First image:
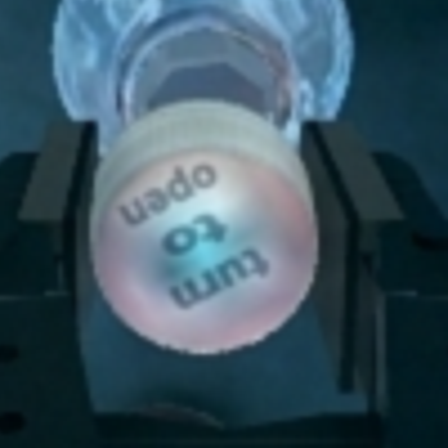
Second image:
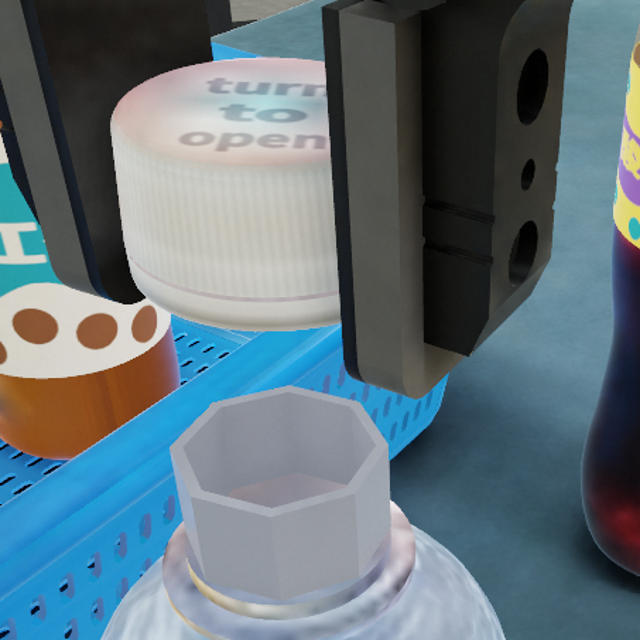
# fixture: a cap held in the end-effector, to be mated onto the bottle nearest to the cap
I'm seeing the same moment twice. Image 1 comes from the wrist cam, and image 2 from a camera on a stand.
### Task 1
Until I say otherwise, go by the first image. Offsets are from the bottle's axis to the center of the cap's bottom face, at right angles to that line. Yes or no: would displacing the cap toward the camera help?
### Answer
Yes
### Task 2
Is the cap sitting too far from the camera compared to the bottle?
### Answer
Yes
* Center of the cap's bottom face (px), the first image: (200, 201)
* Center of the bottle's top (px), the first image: (207, 126)
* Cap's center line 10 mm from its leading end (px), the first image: (203, 231)
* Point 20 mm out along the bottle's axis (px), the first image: (211, 173)
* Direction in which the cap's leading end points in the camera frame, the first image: [0.00, -0.23, 0.97]
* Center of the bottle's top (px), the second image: (280, 446)
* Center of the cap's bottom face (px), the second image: (285, 256)
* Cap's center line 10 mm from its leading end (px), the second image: (274, 169)
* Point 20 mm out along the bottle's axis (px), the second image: (264, 303)
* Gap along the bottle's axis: 25.2 mm
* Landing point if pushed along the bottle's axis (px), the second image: (302, 440)
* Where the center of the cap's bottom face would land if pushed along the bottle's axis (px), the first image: (197, 139)
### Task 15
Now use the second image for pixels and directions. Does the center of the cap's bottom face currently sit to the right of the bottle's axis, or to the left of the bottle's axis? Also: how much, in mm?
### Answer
2.6 mm right
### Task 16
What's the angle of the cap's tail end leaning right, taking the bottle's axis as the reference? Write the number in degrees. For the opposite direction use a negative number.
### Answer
-1
